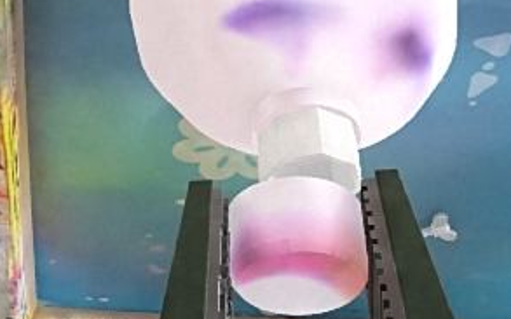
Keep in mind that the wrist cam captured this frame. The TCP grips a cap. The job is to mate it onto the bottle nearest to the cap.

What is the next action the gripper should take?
Shift the cap 3.8 mm to the right and 4.9 mm away from the viewer. Then slide it straight on.
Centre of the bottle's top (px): (311, 184)
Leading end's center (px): (295, 215)
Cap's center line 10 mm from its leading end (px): (298, 258)
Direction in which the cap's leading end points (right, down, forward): [-0.03, -0.69, 0.72]
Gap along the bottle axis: 10.6 mm
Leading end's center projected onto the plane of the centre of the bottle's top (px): (292, 172)
